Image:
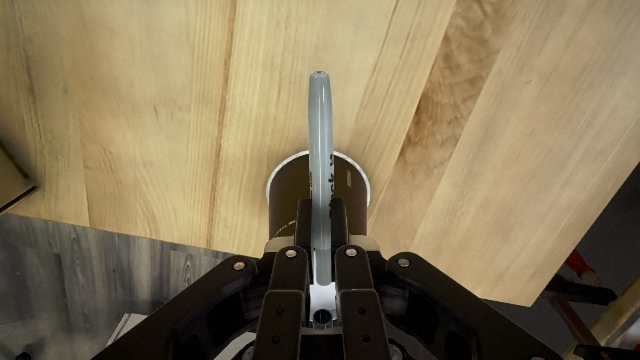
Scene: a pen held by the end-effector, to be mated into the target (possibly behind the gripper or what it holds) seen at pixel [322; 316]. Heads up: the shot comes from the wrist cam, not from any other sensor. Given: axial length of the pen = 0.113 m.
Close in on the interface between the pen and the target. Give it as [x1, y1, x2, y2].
[240, 200, 400, 360]
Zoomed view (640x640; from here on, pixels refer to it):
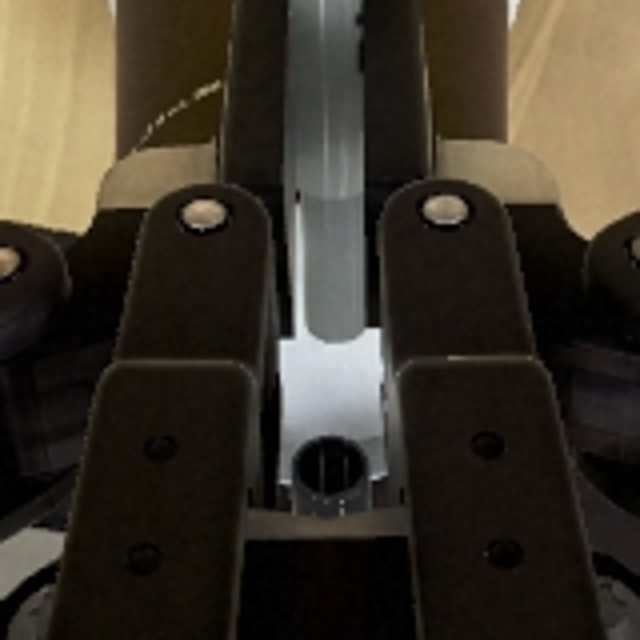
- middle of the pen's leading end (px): (336, 319)
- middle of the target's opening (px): (330, 466)
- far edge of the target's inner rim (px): (329, 439)
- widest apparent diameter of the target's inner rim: 67 px
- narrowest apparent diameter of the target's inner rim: 55 px
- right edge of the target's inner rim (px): (363, 465)
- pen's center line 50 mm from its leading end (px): (329, 18)
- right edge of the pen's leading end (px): (368, 318)
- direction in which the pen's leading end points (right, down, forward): [0.02, 0.87, 0.49]
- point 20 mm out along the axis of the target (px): (326, 373)
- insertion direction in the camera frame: [0.03, 0.87, 0.49]
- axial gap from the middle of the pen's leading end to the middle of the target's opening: 35 mm
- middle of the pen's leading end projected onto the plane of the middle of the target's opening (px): (343, 489)
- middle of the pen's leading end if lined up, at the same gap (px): (322, 297)
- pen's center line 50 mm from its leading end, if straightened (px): (325, 19)
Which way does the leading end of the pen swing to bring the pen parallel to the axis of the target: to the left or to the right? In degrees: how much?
right, 1 degree
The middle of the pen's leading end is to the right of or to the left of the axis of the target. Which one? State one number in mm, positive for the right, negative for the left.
2
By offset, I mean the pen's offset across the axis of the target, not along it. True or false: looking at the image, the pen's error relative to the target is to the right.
True
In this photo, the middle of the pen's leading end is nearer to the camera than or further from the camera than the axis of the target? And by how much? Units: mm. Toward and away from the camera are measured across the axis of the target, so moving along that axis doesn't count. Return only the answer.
nearer, 4 mm
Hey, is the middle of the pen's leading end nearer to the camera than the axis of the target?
yes
